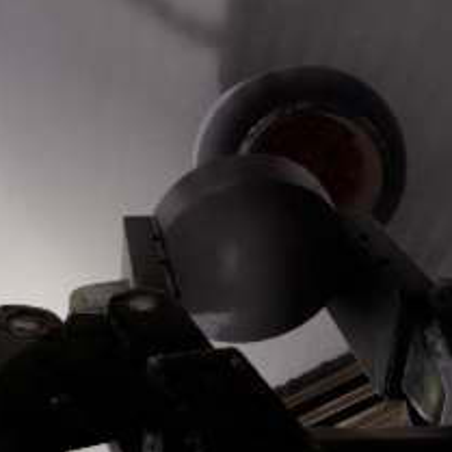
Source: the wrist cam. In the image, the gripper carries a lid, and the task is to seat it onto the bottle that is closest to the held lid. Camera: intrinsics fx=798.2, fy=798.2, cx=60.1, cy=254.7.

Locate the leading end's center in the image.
[239, 238]
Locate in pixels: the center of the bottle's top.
[314, 178]
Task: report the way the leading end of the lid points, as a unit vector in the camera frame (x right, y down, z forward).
[-0.01, -0.53, 0.85]
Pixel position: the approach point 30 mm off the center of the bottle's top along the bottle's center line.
[338, 191]
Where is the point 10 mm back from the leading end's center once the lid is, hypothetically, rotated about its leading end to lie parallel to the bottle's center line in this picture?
[242, 246]
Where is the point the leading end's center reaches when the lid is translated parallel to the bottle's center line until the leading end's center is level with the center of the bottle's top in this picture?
[231, 220]
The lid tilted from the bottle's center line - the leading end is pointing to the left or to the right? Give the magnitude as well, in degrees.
8 degrees left
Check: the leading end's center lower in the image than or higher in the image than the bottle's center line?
Lower
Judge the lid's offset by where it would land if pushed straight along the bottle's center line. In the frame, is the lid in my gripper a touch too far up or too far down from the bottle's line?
down
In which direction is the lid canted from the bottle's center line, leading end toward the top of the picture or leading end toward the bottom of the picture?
Up
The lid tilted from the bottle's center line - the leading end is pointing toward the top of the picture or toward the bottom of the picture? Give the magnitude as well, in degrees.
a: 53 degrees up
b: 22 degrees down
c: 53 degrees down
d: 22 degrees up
d
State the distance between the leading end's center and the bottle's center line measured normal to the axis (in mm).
21.9
